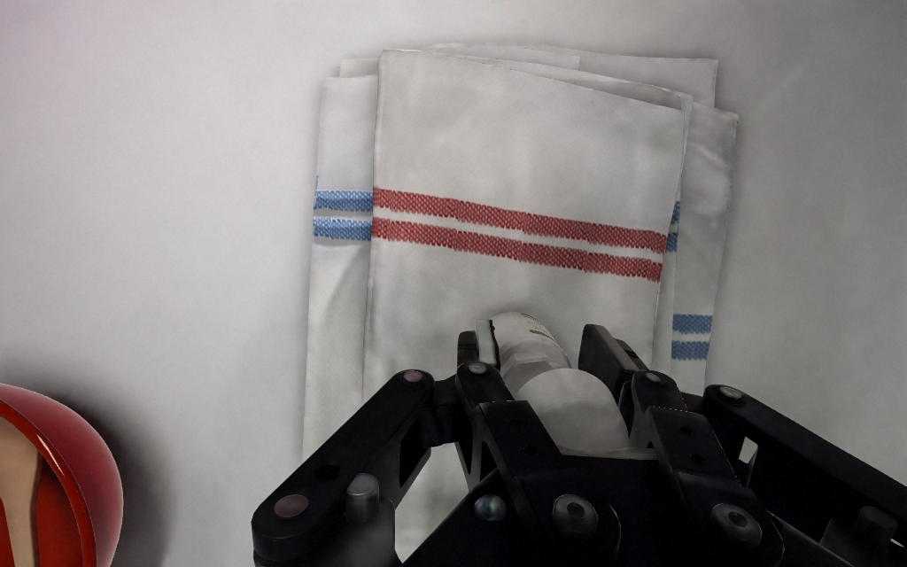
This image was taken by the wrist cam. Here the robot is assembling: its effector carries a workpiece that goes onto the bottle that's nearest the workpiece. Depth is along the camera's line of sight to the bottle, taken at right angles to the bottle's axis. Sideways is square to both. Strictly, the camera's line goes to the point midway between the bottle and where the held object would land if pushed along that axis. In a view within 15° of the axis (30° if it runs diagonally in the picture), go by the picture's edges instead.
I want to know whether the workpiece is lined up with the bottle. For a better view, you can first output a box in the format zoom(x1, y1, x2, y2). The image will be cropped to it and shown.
zoom(430, 270, 660, 500)
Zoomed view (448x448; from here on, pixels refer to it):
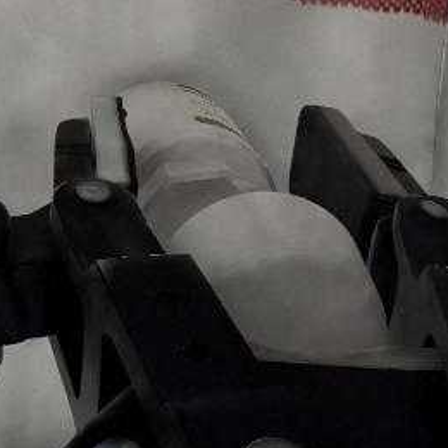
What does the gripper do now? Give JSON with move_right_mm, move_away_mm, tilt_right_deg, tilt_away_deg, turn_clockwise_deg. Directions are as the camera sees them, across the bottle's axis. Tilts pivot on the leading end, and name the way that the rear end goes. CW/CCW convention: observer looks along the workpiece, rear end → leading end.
{"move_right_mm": -2.7, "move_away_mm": -0.1, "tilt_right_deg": 4, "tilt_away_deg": -6, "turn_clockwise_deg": 0}
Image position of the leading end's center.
(256, 297)
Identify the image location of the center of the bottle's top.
(204, 241)
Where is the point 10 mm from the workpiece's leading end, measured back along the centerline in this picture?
(273, 334)
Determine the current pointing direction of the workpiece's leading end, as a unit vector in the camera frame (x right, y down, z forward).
[0.01, -0.19, 0.98]
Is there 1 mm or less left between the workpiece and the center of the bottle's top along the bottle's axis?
no
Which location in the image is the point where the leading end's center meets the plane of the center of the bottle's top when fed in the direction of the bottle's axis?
(217, 234)
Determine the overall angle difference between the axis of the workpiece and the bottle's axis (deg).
7.1
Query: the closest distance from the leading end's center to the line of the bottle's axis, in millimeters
2.7
